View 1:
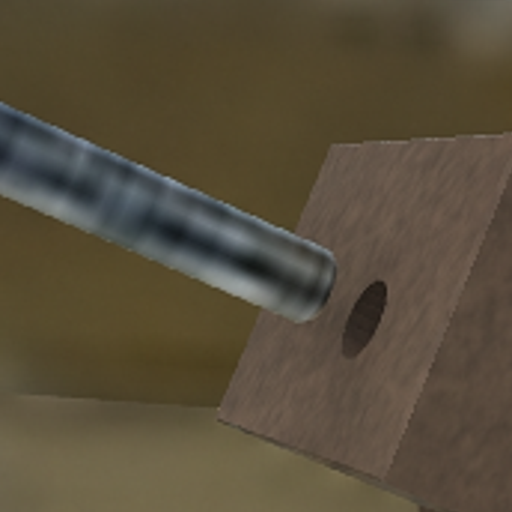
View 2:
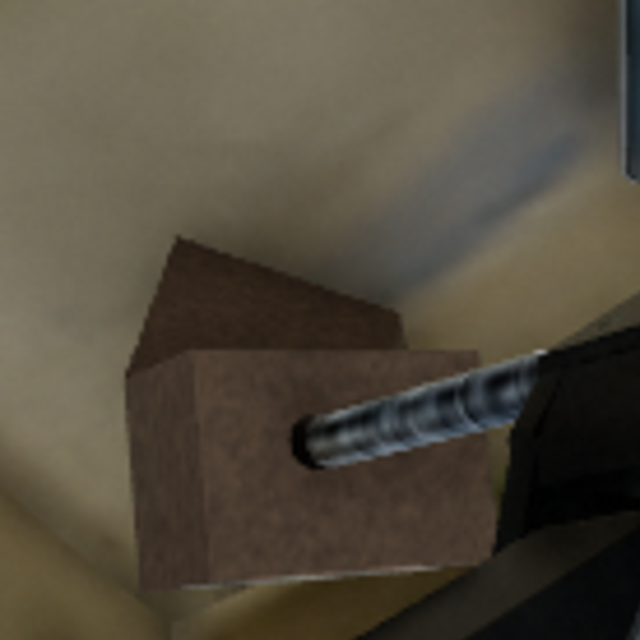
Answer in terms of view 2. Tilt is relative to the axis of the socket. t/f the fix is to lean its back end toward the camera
true
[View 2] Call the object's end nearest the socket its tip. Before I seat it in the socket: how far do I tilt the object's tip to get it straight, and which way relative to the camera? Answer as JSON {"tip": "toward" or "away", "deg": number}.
{"tip": "away", "deg": 4}
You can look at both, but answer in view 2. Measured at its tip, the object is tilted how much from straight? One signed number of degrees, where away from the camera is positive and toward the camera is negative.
-4°
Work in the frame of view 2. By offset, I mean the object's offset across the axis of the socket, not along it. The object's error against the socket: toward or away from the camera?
Toward
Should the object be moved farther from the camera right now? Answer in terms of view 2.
Yes
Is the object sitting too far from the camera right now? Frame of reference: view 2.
No
